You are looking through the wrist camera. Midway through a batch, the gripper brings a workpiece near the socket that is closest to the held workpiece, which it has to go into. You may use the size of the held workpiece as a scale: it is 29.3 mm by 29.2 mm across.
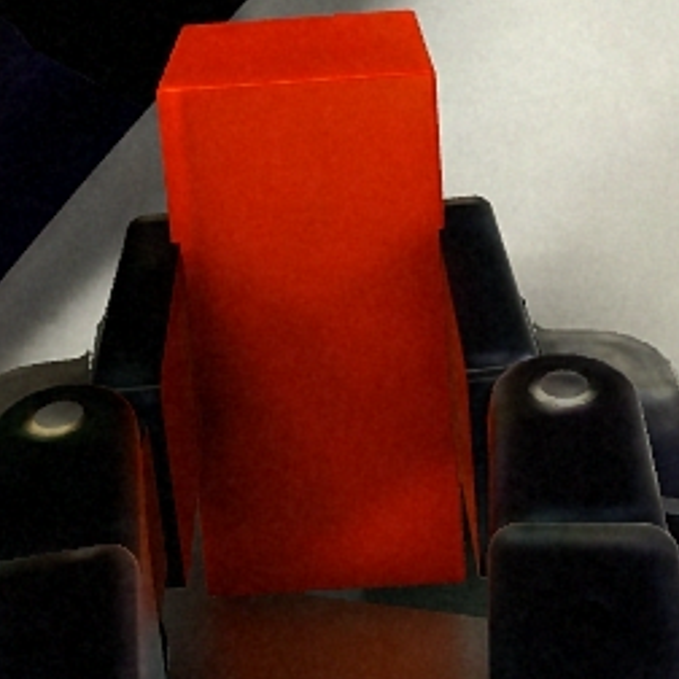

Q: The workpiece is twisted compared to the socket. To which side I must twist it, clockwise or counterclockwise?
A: Clockwise
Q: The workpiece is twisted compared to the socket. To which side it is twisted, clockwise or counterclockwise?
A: Counterclockwise
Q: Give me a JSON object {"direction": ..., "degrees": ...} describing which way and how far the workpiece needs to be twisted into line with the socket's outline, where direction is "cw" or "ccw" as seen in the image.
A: {"direction": "cw", "degrees": 17}
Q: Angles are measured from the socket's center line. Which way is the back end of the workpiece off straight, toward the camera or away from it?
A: Toward the camera, by 3°.
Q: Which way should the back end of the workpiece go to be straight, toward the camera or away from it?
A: Away from the camera, by 3°.
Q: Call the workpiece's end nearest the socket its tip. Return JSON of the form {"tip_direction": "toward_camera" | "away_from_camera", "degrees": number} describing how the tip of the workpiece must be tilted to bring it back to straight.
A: {"tip_direction": "toward_camera", "degrees": 3}
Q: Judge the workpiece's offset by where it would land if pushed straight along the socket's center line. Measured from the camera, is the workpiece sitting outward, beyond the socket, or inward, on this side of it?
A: Outward
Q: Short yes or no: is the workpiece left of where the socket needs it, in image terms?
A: Yes
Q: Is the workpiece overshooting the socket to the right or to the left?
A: left
